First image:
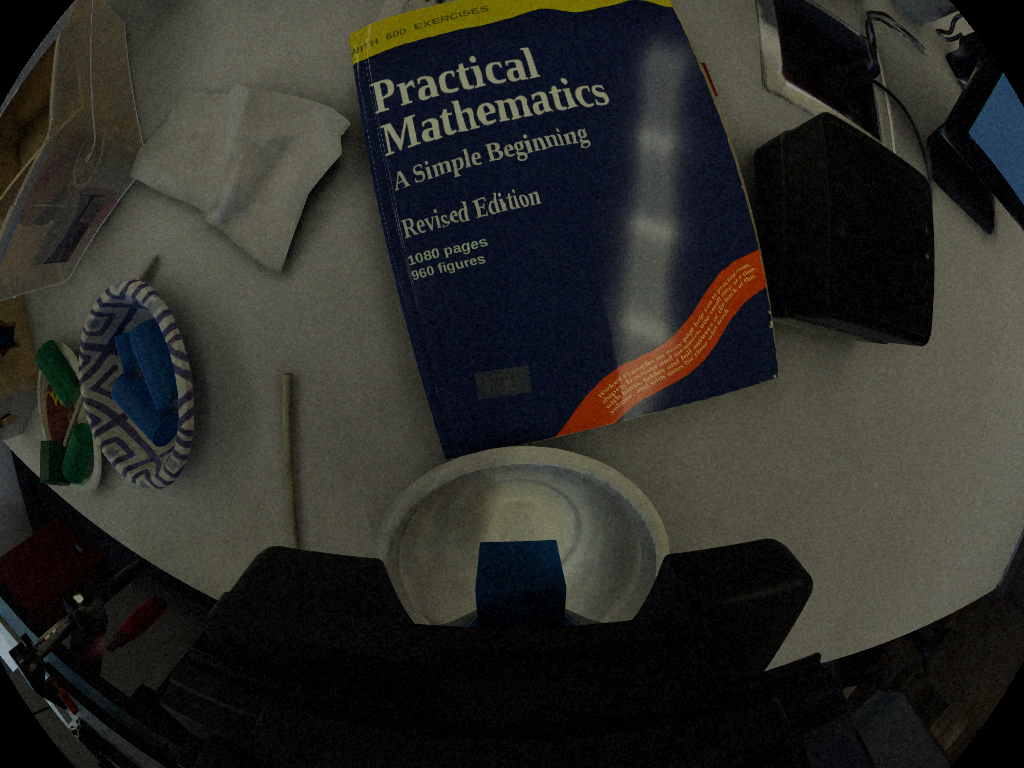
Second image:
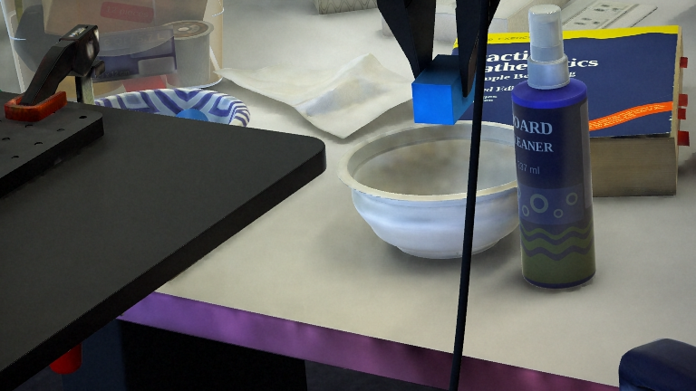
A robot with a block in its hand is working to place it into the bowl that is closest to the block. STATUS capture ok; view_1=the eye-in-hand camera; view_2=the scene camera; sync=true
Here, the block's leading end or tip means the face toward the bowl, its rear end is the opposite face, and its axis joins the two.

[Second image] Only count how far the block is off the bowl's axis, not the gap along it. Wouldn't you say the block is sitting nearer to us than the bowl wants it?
No

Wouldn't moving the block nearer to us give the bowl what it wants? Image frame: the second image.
Yes

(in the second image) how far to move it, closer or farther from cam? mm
closer, 18.4 mm

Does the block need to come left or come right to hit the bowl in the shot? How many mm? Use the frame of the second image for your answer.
Left, 4.1 mm

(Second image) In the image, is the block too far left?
No

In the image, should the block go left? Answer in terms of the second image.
Yes
